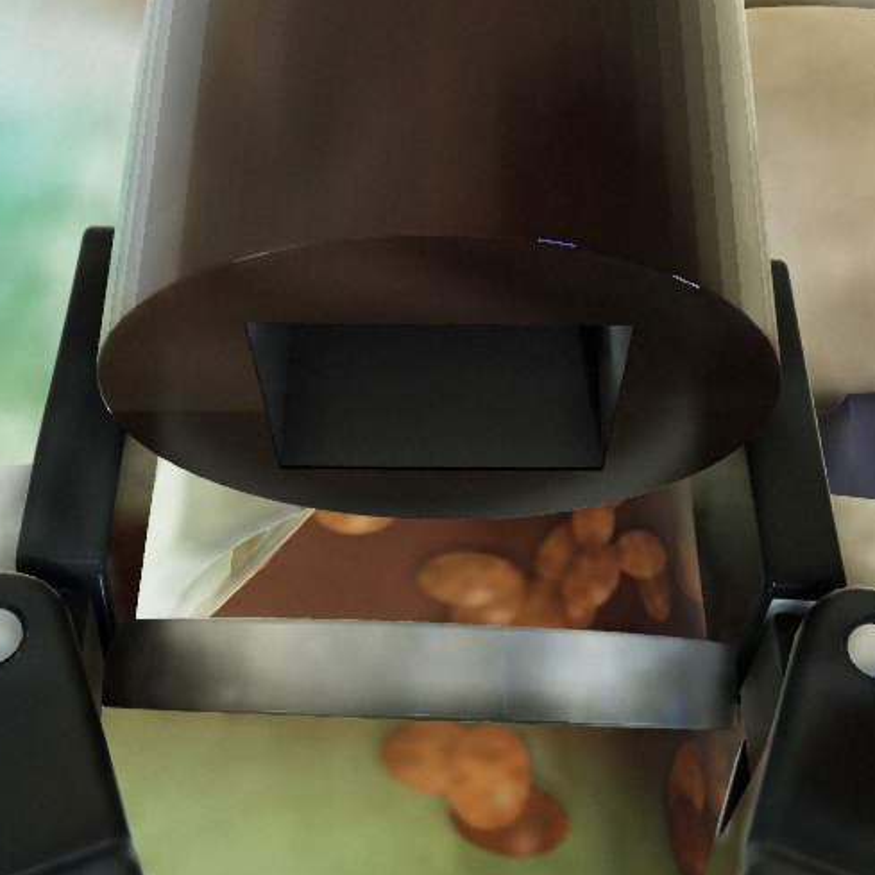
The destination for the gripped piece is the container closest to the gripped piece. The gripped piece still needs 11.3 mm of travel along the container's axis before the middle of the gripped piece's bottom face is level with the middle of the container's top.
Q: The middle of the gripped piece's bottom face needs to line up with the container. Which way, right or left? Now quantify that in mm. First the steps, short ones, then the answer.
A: Leading end at (424, 637), container at (441, 404)
Gap along the axis ≈ 11.3 mm
Pushed straight on, it lands at (427, 518)
Its miss has a component of 12.4 px left
Scale that way ≈ 11.44 px/mm
Offset = 12.4 / 11.44 = 1.1 mm
Final answer: 1.1 mm right

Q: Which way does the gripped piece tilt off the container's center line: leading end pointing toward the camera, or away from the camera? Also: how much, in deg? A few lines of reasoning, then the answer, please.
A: If it were straight, the gripped piece would be seen about 74° from end-on
It's seen about 88° from end-on
Its back end leans 88 - 74 = 14° away from the camera, so its leading end points toward the camera
Final answer: 14° toward

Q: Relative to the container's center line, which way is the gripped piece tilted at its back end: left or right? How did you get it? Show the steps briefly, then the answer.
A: Leading end at (424, 637)
10 mm back along its center line: (418, 752)
If it were straight, that would be at (422, 750)
The difference has a component of 3.4 px left
At about 11.31 px/mm, that's 3.4 / 11.31 = 0.3 mm
Its back end leans asin(0.3 / 10) = 2° that way, so its leading end points right
Final answer: left

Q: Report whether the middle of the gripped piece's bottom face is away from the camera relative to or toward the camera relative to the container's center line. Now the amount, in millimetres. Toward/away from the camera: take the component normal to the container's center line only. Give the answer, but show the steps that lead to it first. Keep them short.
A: Leading end at (424, 637), container at (441, 404)
Gap along the axis ≈ 11.3 mm
Pushed straight on, it lands at (427, 518)
Its miss has a component of 113.7 px away from the camera
Scale that way ≈ 4.3 px/mm
Offset = 113.7 / 4.3 = 26.4 mm
Final answer: 26.4 mm away
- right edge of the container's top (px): (779, 408)
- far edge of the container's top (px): (438, 521)
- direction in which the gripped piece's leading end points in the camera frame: [0.03, -0.96, 0.29]
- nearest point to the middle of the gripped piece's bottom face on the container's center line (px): (439, 539)
